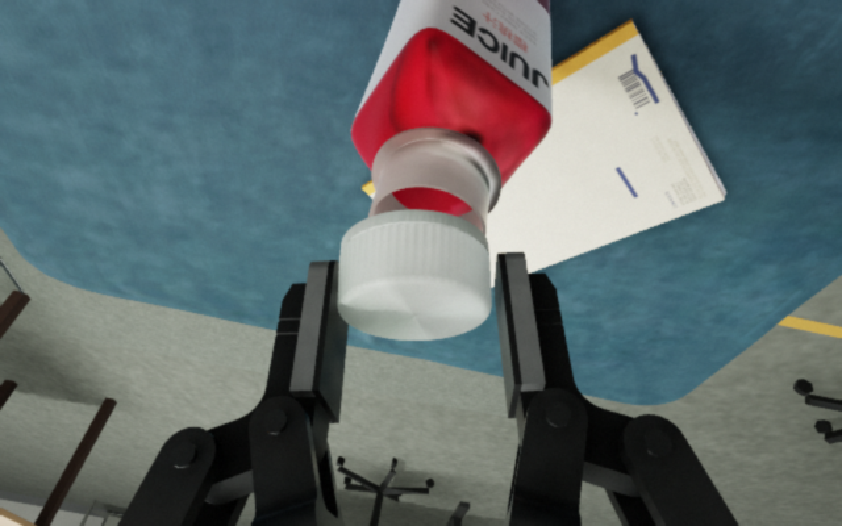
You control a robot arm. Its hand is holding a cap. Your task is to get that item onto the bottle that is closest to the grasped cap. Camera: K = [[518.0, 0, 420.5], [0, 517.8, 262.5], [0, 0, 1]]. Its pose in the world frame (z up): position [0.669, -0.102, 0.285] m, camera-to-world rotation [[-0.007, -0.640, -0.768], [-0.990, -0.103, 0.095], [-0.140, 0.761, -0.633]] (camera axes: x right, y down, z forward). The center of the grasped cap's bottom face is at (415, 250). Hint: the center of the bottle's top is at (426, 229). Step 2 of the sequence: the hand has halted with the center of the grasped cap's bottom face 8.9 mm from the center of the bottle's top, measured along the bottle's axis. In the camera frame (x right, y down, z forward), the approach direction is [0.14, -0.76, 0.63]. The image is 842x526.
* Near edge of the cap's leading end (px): (425, 208)
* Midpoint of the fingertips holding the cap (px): (419, 290)
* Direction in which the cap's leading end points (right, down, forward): [-0.01, -0.88, 0.48]
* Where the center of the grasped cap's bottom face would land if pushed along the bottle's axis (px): (419, 227)
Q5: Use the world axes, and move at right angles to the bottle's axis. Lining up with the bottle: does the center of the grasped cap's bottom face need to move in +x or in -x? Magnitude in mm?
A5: 0.5 mm -x
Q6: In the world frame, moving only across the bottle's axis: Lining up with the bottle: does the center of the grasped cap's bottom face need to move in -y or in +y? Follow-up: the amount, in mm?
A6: 2.0 mm -y
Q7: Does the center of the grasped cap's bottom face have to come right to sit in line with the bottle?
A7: Yes
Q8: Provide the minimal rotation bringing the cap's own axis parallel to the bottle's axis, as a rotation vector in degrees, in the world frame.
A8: [-8, 11, 0]
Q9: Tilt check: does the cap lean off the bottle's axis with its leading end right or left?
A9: Left
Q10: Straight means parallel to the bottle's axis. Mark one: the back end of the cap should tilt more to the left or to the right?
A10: left
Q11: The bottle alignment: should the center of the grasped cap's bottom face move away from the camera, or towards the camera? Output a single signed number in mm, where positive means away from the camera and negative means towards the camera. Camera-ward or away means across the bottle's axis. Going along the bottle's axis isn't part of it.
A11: +0.2
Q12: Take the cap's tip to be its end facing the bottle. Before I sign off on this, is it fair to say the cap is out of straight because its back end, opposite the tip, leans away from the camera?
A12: Yes
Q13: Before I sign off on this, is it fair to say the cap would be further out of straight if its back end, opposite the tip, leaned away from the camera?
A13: Yes
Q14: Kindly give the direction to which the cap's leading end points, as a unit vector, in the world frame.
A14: [0.20, 0.14, -0.97]
